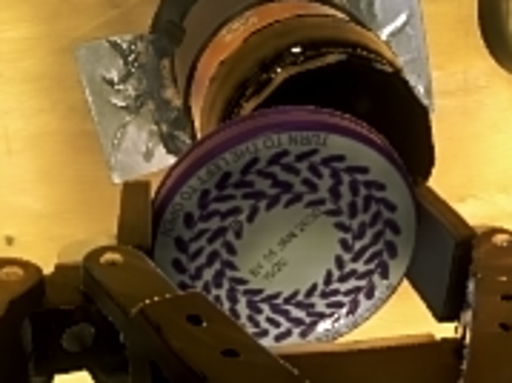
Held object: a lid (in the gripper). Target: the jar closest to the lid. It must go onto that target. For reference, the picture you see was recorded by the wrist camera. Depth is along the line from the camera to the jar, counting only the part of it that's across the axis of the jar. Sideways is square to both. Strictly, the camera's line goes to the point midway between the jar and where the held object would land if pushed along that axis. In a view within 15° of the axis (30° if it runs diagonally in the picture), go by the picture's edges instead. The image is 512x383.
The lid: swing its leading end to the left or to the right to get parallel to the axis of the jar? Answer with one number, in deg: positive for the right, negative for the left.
-2
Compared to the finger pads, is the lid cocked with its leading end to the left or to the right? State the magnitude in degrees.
0°
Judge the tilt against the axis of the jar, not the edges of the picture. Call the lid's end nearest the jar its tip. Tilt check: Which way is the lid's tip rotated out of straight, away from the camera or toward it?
The tip is rotated 4° toward the camera.
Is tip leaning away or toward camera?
toward
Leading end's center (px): [282, 233]
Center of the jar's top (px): [336, 166]
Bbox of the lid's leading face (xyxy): [145, 105, 411, 336]
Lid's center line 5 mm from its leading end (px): [285, 244]
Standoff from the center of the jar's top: 22.6 mm
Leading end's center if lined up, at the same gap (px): [360, 202]
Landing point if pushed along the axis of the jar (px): [267, 194]
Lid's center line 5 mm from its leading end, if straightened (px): [285, 243]
